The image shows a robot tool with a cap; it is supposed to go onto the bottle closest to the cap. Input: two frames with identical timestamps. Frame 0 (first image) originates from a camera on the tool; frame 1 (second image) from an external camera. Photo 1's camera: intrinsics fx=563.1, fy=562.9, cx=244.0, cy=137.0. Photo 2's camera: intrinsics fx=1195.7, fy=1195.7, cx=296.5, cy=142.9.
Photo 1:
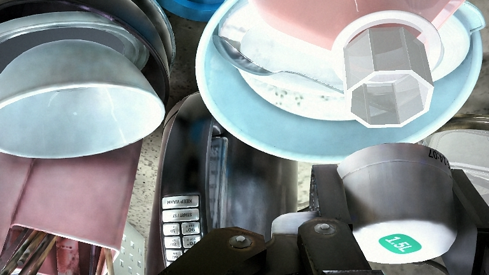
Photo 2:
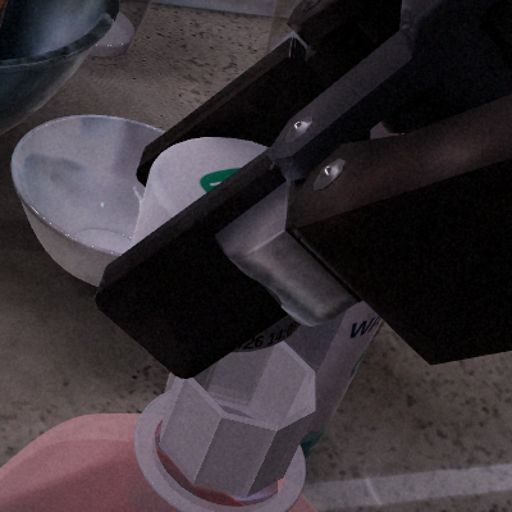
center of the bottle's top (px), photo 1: (388, 100)
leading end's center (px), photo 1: (391, 171)
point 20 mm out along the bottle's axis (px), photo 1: (397, 155)
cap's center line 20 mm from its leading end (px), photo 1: (399, 237)
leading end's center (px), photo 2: (216, 289)
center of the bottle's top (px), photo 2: (251, 374)
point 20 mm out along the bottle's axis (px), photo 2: (287, 292)
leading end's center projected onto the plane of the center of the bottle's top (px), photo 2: (189, 359)
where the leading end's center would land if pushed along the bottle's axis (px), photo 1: (385, 127)
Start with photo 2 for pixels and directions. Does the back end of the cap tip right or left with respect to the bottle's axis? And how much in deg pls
left, 6 degrees
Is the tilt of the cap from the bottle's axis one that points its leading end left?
no
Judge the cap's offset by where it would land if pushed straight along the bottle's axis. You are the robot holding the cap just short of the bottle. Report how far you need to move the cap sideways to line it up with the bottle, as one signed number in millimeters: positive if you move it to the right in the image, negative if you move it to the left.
+11 mm
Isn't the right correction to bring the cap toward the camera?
No
